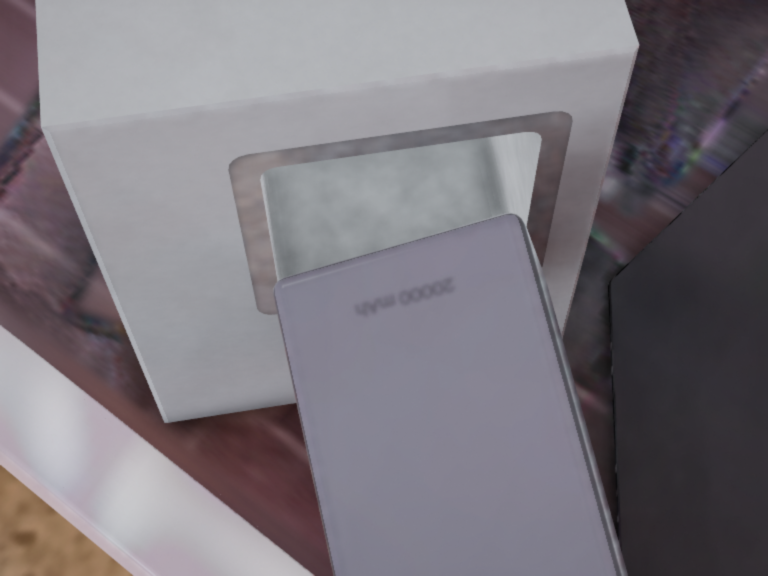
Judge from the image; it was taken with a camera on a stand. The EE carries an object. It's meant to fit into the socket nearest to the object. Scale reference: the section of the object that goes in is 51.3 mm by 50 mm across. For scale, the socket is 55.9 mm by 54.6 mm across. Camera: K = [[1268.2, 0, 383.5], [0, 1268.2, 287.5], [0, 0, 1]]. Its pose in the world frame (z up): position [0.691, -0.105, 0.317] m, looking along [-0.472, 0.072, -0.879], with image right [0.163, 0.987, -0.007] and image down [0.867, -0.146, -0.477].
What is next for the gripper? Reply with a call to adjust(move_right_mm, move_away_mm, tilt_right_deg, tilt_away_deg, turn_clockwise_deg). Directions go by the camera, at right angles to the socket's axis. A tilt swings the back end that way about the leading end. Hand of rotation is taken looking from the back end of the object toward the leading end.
adjust(-0.7, -4.1, -2, -12, 14)

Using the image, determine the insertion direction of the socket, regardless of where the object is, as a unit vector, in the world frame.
[-1.00, 0.00, 0.00]

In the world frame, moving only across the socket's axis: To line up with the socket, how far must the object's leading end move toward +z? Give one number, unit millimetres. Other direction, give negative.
+4

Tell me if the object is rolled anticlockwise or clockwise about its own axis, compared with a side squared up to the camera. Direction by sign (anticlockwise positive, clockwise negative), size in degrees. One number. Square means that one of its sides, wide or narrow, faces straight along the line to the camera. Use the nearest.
+7

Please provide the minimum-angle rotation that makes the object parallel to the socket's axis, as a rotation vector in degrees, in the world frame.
[0, -12, -4]

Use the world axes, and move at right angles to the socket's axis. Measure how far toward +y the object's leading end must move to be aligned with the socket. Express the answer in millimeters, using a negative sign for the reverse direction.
-1

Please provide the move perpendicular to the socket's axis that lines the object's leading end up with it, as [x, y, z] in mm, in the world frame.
[0.0, -1.1, 4.0]

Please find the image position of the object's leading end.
(414, 272)

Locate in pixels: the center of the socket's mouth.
(401, 223)

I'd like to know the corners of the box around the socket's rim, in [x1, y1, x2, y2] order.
[258, 129, 543, 302]

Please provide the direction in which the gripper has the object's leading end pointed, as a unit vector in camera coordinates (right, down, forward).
[-0.22, -0.94, 0.27]

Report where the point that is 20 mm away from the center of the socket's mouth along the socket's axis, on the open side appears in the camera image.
(418, 305)

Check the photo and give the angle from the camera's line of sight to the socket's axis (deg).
59°

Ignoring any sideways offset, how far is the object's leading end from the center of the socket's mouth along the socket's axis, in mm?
10 mm

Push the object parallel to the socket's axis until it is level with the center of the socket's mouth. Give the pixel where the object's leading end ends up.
(406, 231)

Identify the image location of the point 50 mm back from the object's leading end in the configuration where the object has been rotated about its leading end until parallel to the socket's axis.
(459, 495)
